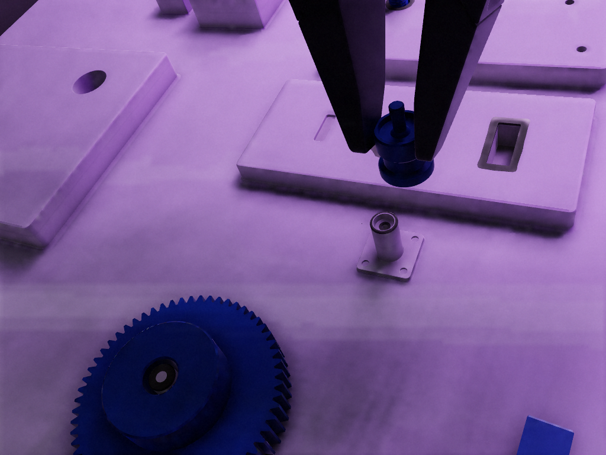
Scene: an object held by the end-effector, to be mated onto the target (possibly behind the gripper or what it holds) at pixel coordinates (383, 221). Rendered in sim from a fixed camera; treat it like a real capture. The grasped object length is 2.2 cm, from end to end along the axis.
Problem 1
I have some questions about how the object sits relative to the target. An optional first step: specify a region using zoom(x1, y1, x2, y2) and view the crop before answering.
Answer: zoom(310, 90, 490, 270)
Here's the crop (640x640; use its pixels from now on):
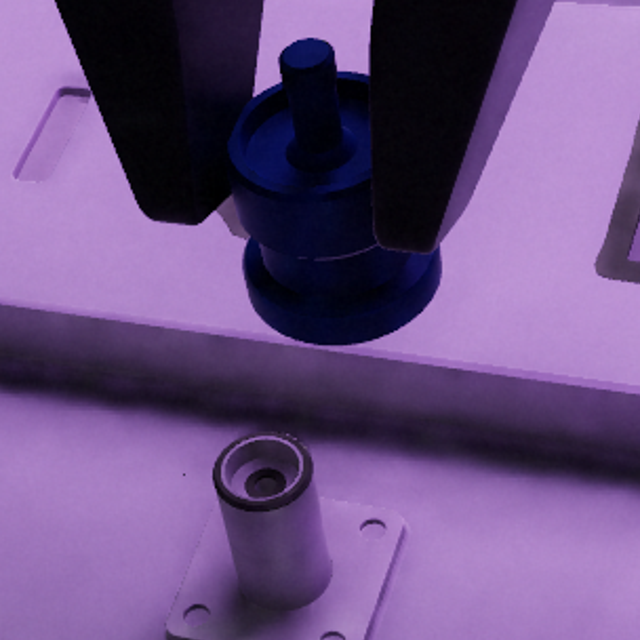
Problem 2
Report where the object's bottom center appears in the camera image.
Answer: [344, 279]
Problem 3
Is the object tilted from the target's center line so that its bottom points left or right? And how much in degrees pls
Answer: right, 1°
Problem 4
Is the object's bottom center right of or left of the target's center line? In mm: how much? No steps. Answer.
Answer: right, 9.1 mm
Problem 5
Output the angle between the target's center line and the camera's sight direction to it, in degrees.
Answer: 39°
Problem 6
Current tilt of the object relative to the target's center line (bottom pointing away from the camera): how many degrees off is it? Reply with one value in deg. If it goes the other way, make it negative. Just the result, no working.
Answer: -1
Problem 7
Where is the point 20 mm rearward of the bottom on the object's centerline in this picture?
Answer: [309, 77]
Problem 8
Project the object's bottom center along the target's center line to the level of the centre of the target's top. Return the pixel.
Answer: [369, 440]
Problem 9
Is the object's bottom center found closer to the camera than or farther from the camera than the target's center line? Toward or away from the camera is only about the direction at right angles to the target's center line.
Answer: farther
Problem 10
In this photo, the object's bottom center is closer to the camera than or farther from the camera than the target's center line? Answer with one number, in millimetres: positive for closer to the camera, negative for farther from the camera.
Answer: -0.8
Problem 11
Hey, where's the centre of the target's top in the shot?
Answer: [261, 467]
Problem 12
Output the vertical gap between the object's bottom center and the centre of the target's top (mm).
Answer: 19.3 mm
